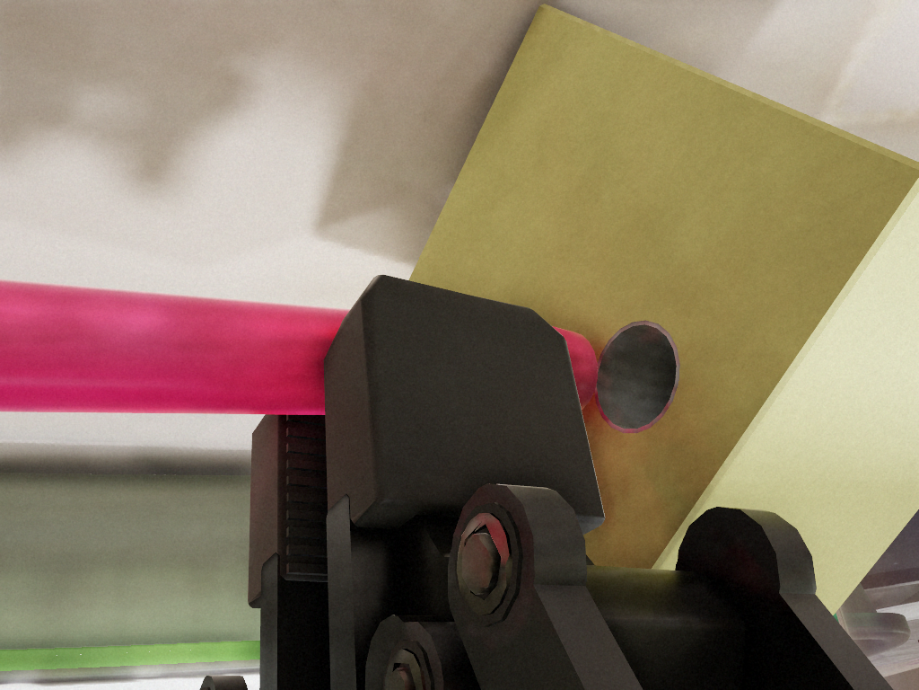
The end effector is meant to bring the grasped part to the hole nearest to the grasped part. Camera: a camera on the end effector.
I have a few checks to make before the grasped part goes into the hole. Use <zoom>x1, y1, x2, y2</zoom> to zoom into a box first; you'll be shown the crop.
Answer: <zoom>450, 230, 730, 510</zoom>
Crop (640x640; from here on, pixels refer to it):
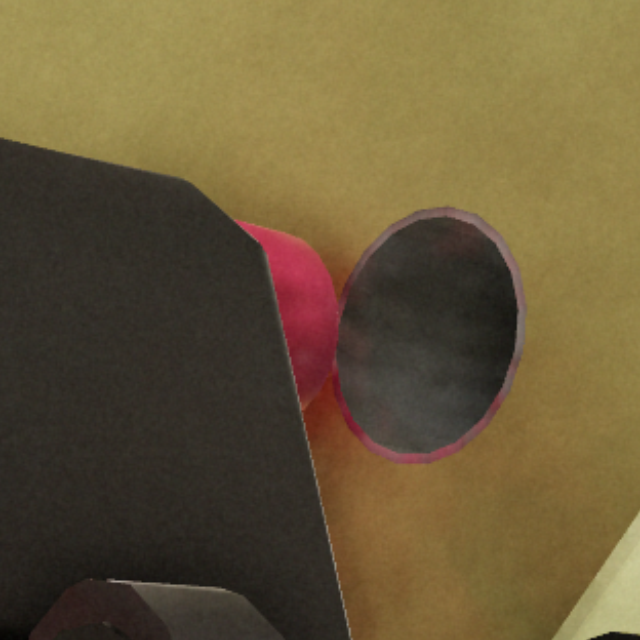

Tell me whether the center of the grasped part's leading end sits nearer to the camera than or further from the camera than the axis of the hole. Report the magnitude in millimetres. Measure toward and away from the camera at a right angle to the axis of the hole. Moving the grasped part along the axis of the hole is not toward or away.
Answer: further, 6.3 mm

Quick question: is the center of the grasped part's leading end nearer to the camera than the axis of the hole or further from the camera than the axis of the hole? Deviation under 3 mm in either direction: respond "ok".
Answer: further

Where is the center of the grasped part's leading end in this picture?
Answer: (297, 327)

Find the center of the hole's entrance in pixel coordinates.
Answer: (422, 334)

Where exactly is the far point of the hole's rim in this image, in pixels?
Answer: (341, 314)

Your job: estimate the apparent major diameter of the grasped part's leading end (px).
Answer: 185 px

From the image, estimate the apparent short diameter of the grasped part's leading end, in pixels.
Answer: 123 px

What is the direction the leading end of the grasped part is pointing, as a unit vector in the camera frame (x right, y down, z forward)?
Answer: [0.84, 0.05, 0.54]

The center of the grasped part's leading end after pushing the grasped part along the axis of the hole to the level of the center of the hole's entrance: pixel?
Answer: (316, 331)

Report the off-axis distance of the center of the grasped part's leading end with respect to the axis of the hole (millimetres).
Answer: 6.4 mm
